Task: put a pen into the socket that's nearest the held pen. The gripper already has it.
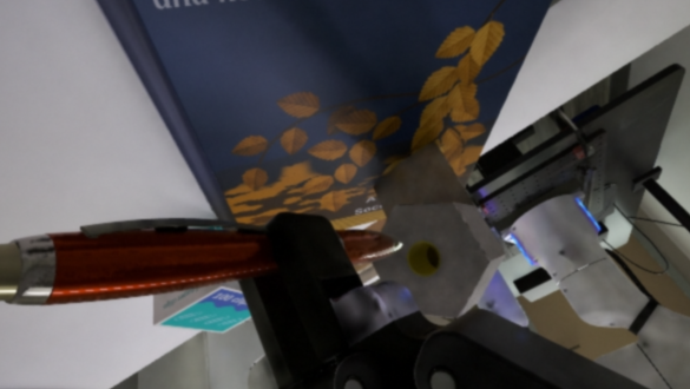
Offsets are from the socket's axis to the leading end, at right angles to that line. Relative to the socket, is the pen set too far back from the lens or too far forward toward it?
Too far back from the lens, 5 mm.
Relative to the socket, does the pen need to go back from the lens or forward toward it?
Forward toward the lens, 5 mm.
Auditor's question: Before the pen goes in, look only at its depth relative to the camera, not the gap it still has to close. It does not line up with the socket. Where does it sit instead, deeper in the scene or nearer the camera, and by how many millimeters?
Deeper in the scene, 5 mm
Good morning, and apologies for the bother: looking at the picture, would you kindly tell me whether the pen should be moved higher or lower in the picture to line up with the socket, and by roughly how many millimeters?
Lower, by 9 mm
